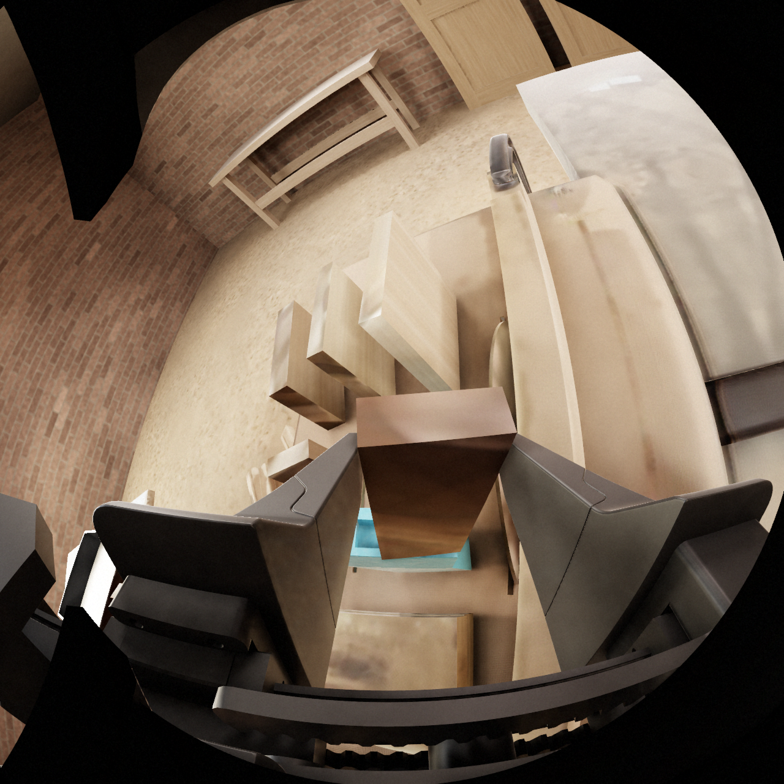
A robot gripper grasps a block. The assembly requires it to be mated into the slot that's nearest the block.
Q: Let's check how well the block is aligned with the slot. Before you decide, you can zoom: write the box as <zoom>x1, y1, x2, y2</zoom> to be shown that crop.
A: <zoom>320, 380, 530, 590</zoom>
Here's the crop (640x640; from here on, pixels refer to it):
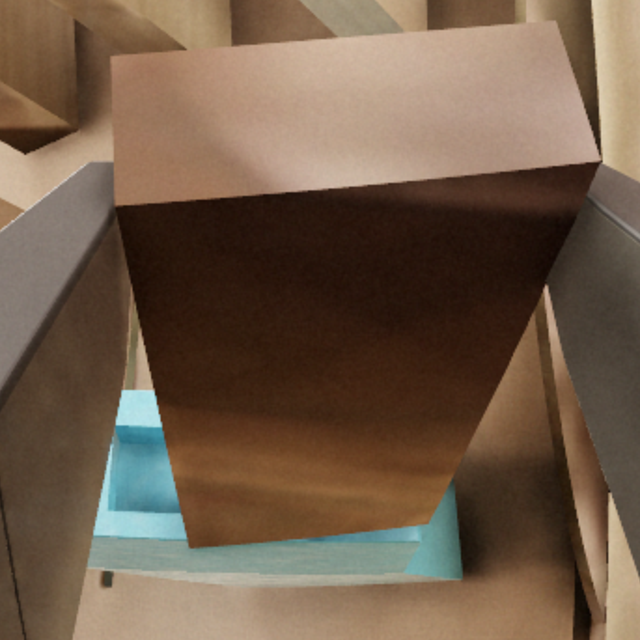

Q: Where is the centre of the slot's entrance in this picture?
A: (227, 471)

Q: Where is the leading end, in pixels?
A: (304, 495)

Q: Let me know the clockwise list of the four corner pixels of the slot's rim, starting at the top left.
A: (113, 425), (344, 429), (345, 516), (107, 510)

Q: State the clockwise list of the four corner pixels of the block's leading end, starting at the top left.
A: (183, 463), (415, 441), (428, 524), (189, 548)

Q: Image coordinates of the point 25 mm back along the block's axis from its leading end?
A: (310, 451)

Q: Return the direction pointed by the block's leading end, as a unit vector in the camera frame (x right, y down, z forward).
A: [0.03, 0.63, 0.77]

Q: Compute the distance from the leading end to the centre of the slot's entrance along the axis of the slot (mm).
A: 4.8

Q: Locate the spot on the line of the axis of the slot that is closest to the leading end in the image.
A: (226, 463)

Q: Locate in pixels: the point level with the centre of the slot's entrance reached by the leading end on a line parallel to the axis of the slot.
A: (303, 502)

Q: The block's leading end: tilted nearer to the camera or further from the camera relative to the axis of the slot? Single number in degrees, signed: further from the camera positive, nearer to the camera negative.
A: -1

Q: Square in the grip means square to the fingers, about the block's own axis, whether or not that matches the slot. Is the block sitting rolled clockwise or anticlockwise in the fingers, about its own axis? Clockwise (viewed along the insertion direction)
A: anticlockwise

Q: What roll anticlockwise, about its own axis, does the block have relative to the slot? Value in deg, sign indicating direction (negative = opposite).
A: 6

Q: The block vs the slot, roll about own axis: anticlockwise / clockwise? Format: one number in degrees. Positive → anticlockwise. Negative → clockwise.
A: 6

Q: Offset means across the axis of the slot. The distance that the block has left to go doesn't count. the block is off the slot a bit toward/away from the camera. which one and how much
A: toward, 5.7 mm

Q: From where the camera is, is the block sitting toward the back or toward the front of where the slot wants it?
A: front
